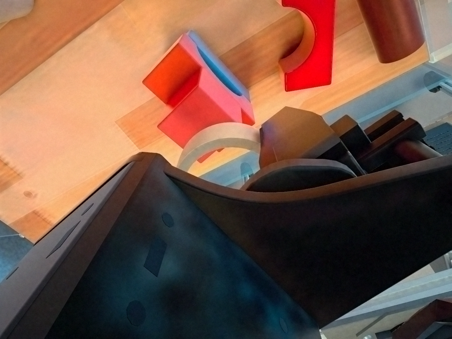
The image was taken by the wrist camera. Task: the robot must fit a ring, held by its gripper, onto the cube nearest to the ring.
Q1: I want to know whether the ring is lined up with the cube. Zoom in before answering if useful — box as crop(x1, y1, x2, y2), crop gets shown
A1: crop(110, 30, 330, 250)
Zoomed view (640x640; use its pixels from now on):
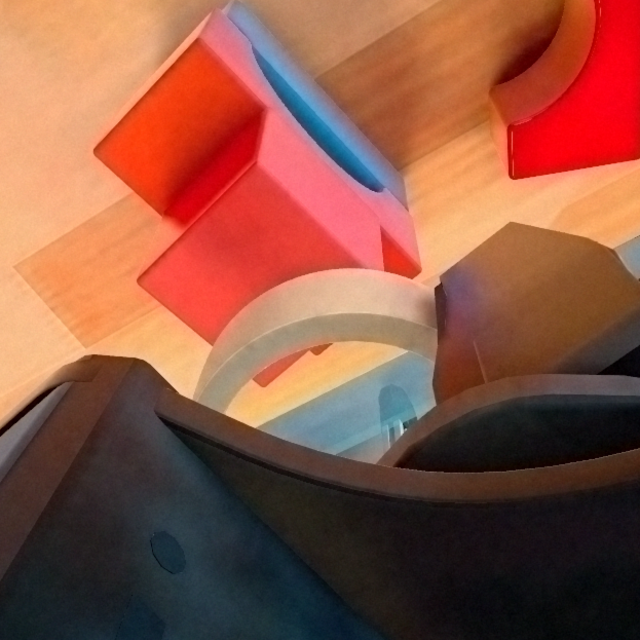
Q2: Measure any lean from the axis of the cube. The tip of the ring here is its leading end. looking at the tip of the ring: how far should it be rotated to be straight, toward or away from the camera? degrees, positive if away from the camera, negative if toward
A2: -7.7°
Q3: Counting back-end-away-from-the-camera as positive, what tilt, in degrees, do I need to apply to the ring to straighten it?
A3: 7.7 degrees
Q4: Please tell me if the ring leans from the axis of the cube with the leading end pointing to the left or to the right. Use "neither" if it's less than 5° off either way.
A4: neither
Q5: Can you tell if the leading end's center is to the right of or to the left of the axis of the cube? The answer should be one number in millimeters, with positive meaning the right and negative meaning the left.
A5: 14.3
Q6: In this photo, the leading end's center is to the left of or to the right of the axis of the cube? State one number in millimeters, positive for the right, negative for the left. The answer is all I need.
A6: 14.3
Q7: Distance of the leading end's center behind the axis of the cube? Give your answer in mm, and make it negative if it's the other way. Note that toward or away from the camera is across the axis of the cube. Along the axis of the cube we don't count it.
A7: 1.5
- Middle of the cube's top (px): (260,285)
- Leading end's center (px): (350,413)
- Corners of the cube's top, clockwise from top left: (131,283), (256,160), (387,288), (262,392)
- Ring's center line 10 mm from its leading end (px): (351,450)
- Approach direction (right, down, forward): [0.00, -0.57, 0.82]
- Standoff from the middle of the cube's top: 32.3 mm
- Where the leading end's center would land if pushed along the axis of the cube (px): (347,299)
